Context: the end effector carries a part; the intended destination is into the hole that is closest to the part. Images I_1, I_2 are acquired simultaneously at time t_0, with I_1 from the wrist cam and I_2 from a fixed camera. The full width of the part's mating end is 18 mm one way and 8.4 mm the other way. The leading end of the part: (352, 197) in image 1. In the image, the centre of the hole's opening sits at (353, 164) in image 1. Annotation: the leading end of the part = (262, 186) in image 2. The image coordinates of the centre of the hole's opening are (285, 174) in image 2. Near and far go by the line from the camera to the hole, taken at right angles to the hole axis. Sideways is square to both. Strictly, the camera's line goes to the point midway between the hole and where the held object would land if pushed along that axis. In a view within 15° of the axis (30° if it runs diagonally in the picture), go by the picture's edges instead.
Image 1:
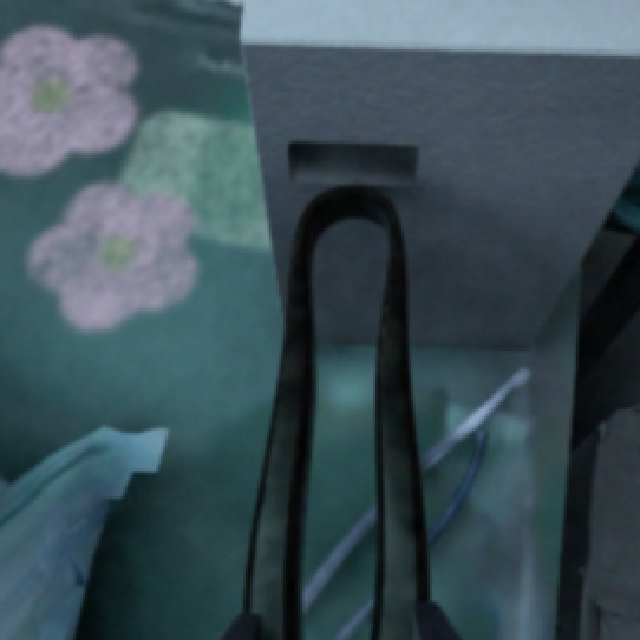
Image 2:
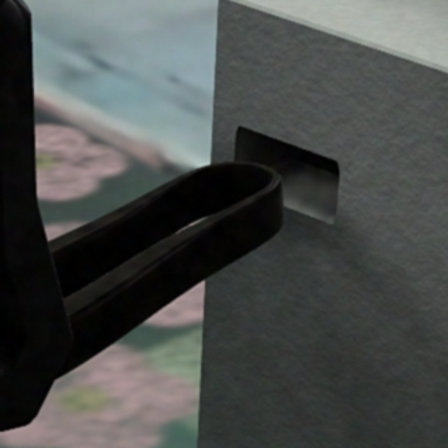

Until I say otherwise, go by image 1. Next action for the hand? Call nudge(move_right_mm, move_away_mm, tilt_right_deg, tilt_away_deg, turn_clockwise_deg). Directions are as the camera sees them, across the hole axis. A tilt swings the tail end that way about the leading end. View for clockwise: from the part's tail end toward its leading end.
nudge(0.0, 0.2, 0, 0, 7)
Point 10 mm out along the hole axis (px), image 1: (351, 216)
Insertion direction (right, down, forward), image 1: [0.03, -0.91, 0.41]
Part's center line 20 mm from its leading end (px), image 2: (187, 228)
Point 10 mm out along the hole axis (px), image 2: (249, 194)
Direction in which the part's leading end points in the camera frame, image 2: [0.53, -0.34, 0.77]
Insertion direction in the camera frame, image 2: [0.54, -0.34, 0.77]
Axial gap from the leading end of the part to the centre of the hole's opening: 6.5 mm
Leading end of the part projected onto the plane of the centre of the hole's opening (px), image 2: (285, 173)
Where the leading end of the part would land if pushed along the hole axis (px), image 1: (353, 163)
